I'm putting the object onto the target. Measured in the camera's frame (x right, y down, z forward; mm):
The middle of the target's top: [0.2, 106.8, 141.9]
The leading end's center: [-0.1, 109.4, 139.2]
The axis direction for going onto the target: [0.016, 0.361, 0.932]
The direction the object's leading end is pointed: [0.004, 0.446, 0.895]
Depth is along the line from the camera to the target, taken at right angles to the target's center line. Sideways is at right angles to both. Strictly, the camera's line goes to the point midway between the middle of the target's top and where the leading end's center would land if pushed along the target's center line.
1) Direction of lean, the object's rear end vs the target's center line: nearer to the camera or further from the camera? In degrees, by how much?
5.3° nearer
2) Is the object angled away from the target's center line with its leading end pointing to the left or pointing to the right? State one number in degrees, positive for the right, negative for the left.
-0.4
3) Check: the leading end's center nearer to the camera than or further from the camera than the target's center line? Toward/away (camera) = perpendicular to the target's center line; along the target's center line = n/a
further
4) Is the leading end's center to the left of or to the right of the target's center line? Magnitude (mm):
0.0 mm
